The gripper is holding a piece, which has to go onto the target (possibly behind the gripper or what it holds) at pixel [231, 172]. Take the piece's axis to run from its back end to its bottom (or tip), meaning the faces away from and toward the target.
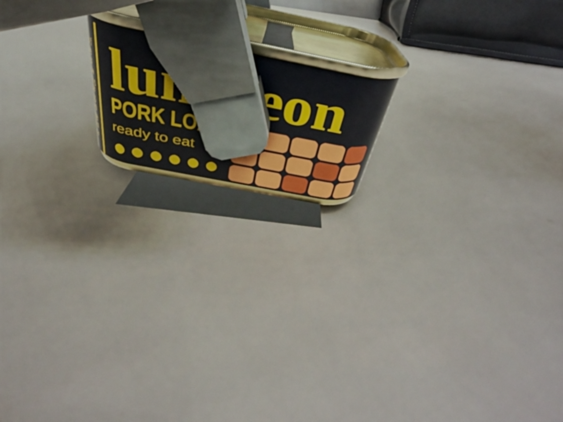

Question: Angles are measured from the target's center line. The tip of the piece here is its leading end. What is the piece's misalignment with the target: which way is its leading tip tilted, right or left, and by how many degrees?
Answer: Left, 4 degrees
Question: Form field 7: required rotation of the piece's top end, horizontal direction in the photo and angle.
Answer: Left, 4°
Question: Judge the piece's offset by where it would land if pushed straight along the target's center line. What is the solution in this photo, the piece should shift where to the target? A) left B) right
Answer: A
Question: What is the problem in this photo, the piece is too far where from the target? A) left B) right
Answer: B
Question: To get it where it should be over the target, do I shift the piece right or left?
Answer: left
